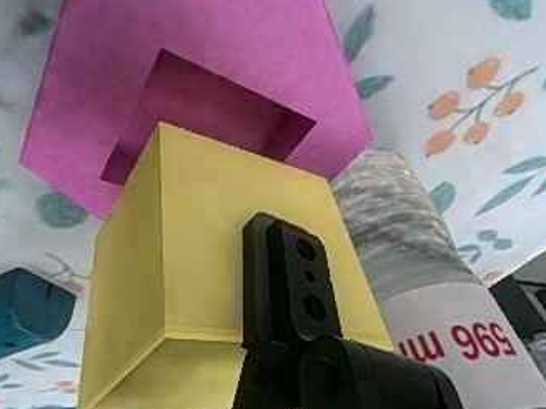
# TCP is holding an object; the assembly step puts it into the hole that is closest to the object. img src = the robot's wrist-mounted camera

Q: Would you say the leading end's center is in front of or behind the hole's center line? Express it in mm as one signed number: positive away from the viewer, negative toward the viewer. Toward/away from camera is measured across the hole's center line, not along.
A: +9

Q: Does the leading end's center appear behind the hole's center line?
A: yes

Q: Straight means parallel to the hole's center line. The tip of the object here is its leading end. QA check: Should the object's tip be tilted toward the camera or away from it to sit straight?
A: The tip should be tilted 3° away from the camera.

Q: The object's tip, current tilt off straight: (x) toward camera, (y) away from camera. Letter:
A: x

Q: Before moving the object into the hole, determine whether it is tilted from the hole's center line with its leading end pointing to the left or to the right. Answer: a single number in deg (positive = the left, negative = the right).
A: +1

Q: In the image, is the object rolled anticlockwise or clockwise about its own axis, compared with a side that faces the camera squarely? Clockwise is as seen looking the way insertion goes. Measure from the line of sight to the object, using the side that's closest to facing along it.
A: clockwise
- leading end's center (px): (208, 209)
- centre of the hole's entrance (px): (206, 151)
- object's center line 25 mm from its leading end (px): (214, 261)
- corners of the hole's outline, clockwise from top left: (161, 46), (317, 122), (234, 218), (98, 179)
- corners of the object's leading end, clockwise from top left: (160, 119), (326, 179), (237, 263), (95, 237)
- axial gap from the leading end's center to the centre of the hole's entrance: 26 mm
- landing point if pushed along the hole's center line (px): (204, 166)
